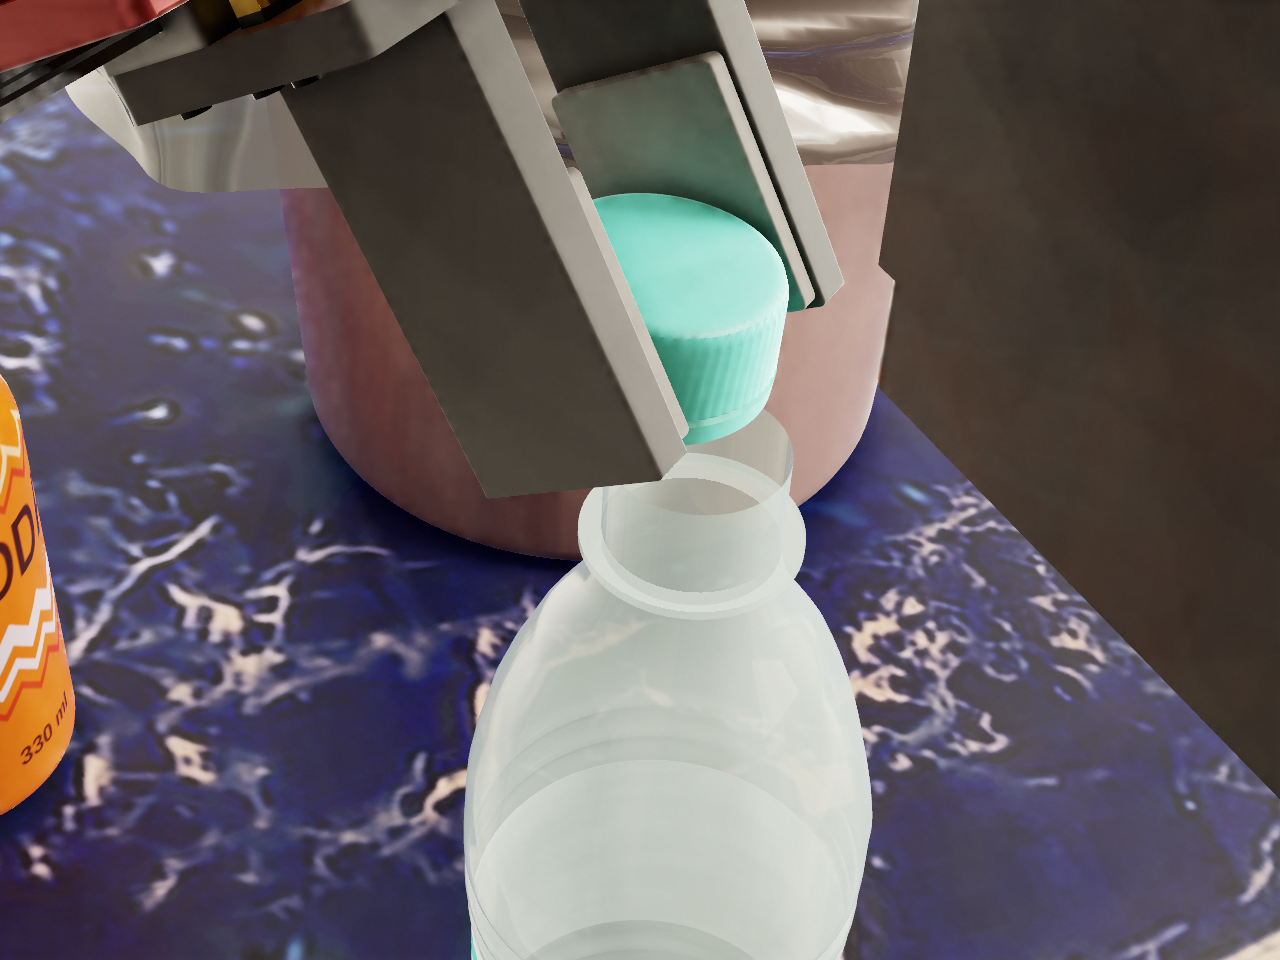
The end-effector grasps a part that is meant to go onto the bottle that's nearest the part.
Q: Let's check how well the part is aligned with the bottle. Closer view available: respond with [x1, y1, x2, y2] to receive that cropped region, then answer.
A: [310, 100, 920, 710]
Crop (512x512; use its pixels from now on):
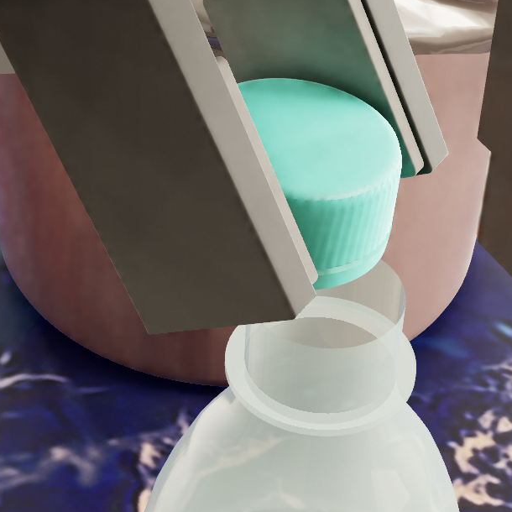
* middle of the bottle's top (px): [320, 358]
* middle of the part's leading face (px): [282, 221]
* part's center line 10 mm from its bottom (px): [291, 170]
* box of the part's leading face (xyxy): [177, 157, 387, 291]
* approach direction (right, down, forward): [-0.05, 0.73, 0.68]
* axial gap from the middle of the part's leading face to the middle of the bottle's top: 28.0 mm
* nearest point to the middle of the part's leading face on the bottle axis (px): [332, 229]
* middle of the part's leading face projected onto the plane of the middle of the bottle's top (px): [274, 350]
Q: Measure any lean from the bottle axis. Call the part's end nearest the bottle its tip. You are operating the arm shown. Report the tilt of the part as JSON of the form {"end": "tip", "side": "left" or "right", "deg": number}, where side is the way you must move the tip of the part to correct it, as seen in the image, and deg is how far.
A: {"end": "tip", "side": "right", "deg": 5}
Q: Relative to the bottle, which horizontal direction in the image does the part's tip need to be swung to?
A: Right
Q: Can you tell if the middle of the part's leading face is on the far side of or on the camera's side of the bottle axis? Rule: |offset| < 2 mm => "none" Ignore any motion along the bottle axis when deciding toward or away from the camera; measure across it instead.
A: none
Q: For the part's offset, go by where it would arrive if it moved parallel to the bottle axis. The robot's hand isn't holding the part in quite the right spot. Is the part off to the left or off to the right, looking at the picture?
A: It's off to the left.
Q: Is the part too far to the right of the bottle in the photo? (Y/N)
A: N
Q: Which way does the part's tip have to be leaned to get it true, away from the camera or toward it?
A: Away
